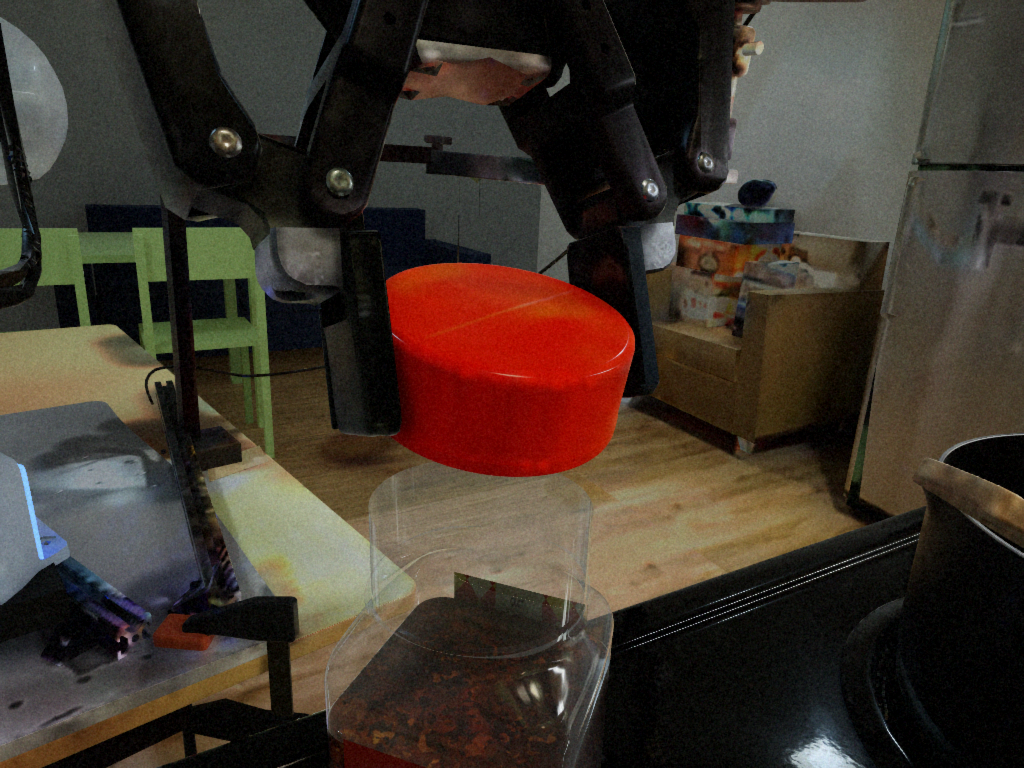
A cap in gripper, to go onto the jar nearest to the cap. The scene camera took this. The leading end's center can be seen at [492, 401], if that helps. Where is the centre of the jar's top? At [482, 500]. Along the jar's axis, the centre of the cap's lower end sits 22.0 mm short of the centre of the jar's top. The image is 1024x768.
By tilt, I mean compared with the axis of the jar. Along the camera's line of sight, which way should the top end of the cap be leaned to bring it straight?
Away from the camera
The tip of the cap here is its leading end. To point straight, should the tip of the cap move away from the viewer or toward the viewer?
toward
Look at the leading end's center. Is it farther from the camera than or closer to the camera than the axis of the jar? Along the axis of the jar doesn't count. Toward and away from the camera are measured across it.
Farther
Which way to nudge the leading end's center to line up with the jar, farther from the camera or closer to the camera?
Closer
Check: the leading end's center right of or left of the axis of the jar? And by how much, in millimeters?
1.2 mm right
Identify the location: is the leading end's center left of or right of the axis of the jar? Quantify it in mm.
1.2 mm right
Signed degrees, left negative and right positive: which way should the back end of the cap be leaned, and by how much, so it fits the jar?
-6.6°
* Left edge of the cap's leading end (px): [364, 384]
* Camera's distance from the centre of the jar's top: 16.0 cm
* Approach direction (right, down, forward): [-0.04, 0.95, 0.30]
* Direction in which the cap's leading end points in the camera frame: [-0.16, 0.85, 0.50]
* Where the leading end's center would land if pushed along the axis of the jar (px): [488, 491]
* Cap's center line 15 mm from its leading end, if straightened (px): [494, 335]
